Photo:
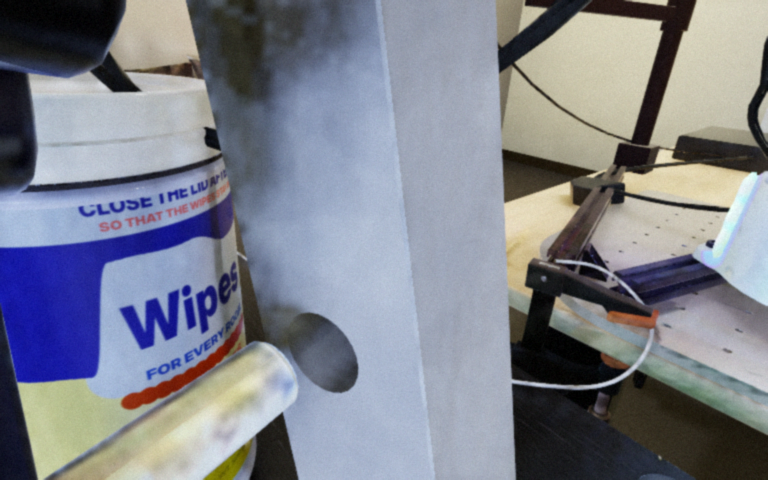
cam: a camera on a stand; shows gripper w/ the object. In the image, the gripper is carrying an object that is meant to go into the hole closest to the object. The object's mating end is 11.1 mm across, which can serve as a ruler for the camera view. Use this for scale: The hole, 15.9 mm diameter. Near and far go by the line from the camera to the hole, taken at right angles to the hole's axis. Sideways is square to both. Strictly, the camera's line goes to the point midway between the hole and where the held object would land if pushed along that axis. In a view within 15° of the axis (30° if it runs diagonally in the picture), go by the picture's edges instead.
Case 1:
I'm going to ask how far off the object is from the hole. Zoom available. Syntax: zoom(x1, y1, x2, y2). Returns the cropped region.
zoom(110, 140, 450, 480)
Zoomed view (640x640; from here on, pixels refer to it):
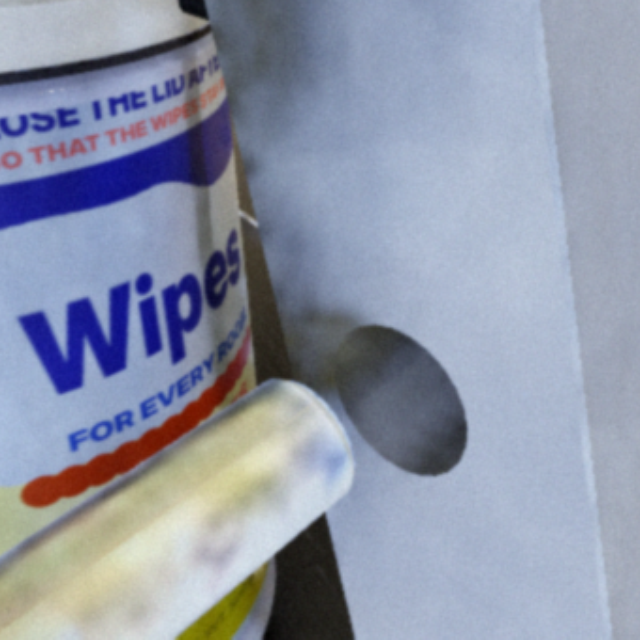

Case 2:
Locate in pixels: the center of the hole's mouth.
[397, 401]

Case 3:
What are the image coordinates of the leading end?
[314, 430]

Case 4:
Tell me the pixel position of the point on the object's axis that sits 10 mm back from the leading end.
[207, 510]

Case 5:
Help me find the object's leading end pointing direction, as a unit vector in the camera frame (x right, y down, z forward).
[0.60, -0.37, 0.71]

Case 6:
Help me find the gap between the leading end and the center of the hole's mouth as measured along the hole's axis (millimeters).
10.4

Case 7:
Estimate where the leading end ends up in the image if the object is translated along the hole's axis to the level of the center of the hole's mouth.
[395, 367]

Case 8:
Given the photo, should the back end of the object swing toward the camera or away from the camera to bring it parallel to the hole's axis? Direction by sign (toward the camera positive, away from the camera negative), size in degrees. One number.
7

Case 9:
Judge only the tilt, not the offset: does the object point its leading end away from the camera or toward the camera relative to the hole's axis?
Toward

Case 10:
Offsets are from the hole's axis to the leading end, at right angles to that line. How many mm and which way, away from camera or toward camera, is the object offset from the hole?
2.8 mm toward the camera.

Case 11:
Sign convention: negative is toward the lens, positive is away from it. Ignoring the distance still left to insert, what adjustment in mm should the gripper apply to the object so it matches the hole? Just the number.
2.8
